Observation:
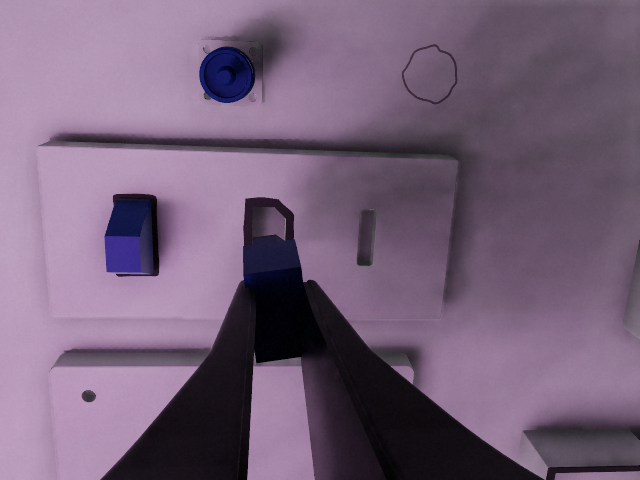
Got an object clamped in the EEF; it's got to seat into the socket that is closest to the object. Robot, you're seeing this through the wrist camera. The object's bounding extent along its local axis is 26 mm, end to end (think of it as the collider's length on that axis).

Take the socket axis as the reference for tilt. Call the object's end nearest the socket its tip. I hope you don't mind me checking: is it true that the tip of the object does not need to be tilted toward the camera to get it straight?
Yes
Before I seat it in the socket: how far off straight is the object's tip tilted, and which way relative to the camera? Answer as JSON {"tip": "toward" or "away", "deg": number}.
{"tip": "toward", "deg": 4}
